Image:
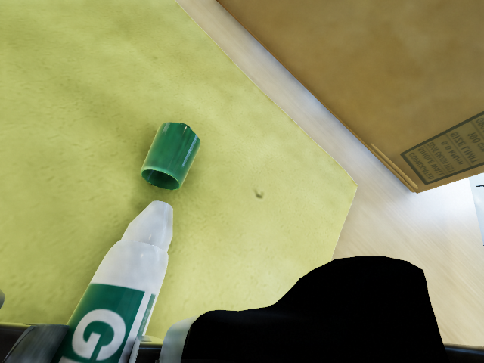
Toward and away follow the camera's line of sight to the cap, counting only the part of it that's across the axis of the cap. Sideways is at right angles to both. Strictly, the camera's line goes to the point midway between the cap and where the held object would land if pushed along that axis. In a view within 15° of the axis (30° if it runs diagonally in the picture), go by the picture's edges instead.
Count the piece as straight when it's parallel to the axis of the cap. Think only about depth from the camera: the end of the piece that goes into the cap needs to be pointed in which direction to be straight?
Toward the camera
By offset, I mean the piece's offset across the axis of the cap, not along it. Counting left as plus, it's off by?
-4.1 mm
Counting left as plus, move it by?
4.1 mm
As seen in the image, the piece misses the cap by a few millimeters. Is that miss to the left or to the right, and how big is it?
To the right, 4.1 mm
